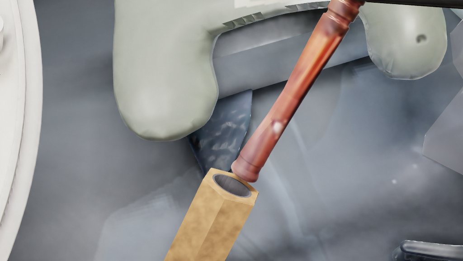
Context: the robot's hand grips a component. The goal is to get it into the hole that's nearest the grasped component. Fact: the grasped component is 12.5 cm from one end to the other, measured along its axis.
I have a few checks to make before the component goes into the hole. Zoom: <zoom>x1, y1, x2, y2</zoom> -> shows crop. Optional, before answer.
<zoom>170, 100, 310, 240</zoom>
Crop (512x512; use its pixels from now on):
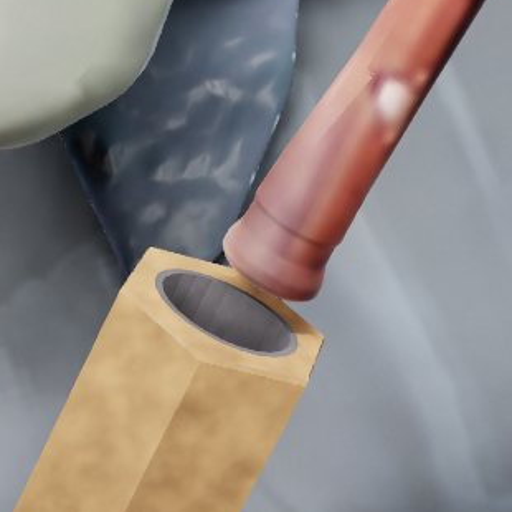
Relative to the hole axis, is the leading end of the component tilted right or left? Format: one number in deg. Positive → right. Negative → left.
-4
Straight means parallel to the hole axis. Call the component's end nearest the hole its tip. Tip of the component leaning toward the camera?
No
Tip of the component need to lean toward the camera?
Yes
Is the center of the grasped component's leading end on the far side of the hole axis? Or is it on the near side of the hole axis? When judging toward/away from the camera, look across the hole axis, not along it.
far side
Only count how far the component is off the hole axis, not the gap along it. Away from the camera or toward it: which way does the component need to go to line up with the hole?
toward
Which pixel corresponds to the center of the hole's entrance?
(226, 311)
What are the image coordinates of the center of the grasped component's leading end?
(264, 277)
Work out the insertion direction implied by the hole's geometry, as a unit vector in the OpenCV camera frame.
[-0.41, 0.85, 0.33]
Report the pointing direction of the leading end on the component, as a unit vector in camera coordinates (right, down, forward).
[-0.46, 0.80, 0.39]
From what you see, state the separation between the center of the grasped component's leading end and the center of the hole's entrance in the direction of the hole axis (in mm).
3.6 mm
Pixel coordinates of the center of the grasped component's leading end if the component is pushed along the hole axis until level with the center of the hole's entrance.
(250, 305)
